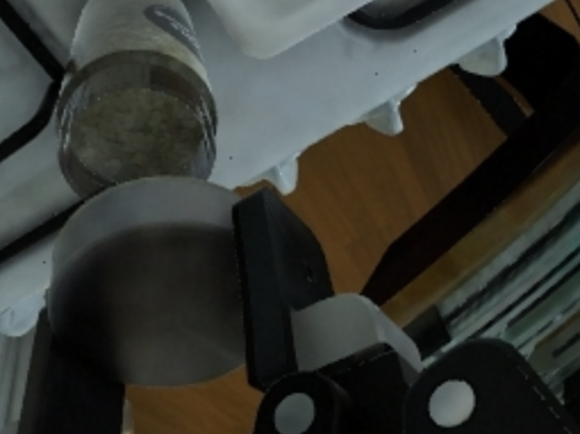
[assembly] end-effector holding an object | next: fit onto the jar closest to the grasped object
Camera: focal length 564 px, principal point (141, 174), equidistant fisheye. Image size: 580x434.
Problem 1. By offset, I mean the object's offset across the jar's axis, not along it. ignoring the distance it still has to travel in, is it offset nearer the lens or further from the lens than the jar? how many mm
further from the lens, 6.8 mm

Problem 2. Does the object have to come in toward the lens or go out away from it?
in

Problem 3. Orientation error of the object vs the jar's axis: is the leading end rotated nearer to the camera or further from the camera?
further

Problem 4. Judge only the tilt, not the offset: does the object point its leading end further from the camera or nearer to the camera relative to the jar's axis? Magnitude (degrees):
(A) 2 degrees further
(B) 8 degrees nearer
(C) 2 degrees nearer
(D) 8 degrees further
A

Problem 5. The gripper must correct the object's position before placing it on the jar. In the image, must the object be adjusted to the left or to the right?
To the left

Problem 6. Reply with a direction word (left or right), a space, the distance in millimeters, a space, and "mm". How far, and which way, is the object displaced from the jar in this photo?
right 5.2 mm

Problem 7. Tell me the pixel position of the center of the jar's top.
(136, 155)

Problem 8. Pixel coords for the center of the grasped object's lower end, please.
(165, 269)

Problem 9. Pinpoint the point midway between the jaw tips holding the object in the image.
(173, 266)

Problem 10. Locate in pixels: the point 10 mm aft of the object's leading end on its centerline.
(167, 304)

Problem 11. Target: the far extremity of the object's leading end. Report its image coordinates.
(166, 343)

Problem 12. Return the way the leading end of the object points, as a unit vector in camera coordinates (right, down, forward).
[-0.01, -0.53, 0.85]

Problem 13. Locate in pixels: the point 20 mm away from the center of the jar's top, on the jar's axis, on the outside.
(137, 205)

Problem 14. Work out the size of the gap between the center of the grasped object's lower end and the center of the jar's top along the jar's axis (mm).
32.7 mm

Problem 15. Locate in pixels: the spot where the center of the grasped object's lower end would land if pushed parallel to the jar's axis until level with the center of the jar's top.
(158, 177)

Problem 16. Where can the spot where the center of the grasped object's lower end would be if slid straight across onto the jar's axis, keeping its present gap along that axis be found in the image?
(137, 245)

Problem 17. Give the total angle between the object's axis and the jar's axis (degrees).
2 degrees
